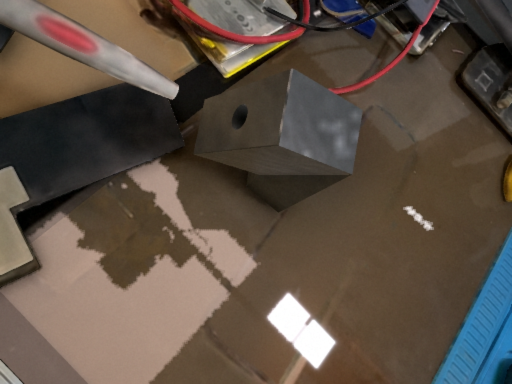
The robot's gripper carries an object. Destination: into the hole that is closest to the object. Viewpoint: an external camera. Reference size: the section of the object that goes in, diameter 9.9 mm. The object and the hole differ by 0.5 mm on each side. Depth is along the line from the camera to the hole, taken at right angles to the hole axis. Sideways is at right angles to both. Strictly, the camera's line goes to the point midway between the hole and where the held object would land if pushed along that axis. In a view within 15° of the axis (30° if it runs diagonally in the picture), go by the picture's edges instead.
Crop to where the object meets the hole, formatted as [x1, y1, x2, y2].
[80, 0, 310, 230]
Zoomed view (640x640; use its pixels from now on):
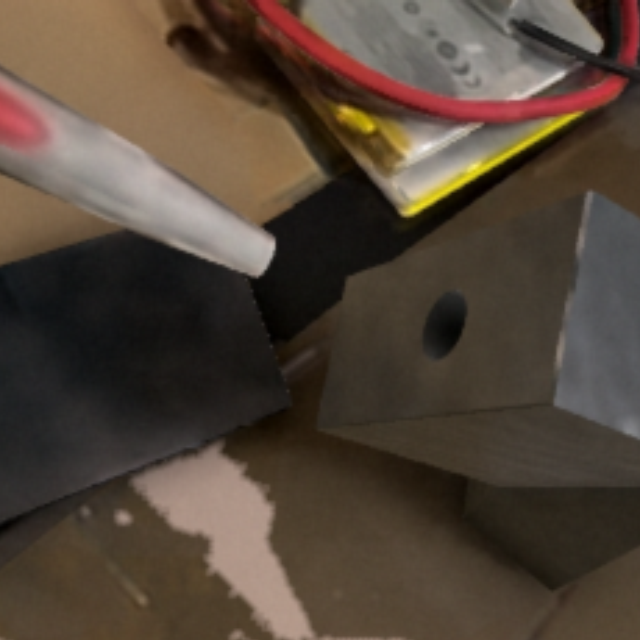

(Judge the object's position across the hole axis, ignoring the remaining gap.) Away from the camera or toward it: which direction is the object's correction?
Toward the camera.

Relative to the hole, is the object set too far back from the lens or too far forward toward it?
Too far back from the lens, 4.3 mm.

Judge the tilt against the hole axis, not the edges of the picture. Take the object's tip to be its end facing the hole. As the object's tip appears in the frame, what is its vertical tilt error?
Tip tilted down

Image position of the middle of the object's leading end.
[263, 256]

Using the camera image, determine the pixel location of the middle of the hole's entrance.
[443, 325]

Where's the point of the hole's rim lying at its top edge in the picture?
[457, 290]

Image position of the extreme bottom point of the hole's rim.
[430, 360]

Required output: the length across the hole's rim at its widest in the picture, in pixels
75 px

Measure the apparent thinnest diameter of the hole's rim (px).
38 px

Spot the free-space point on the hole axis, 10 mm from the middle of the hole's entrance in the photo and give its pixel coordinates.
[388, 301]

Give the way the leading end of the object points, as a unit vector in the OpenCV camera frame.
[0.74, 0.28, 0.61]

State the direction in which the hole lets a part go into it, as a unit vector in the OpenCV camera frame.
[0.77, 0.21, 0.60]

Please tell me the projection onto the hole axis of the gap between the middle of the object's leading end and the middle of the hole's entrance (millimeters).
27.6 mm

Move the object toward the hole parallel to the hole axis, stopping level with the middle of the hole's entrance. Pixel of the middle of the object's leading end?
[428, 325]

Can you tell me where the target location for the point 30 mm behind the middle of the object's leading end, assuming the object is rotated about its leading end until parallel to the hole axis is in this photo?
[29, 158]
